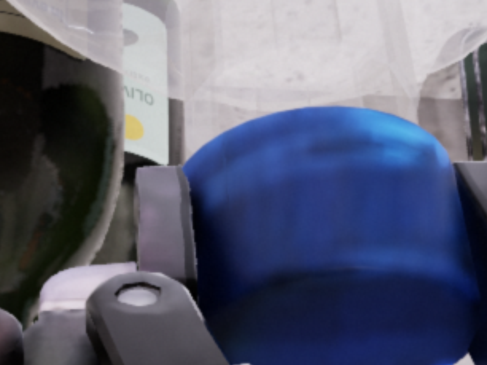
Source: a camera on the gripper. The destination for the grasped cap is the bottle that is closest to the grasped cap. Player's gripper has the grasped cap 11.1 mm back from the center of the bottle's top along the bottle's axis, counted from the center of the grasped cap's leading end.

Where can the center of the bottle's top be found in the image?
(300, 121)
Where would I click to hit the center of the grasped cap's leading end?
(309, 188)
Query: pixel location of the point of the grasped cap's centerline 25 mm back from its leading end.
(328, 338)
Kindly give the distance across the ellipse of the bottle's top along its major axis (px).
236 px
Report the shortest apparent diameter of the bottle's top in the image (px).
151 px
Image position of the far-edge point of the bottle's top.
(308, 192)
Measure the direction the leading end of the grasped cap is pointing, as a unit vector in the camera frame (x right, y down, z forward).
[-0.03, -0.84, 0.54]
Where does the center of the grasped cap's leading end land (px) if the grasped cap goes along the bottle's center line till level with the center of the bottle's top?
(303, 131)
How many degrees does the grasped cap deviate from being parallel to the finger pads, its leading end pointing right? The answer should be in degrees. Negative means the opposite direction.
0
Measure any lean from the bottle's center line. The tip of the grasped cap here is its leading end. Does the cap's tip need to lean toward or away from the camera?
It needs to lean away from the camera.
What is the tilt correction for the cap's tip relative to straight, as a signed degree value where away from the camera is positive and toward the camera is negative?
+3°
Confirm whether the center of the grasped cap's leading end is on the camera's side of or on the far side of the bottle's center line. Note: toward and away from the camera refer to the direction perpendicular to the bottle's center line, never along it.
Far side
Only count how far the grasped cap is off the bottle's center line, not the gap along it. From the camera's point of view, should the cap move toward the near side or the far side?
Toward the near side.
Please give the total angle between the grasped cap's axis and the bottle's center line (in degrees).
3°
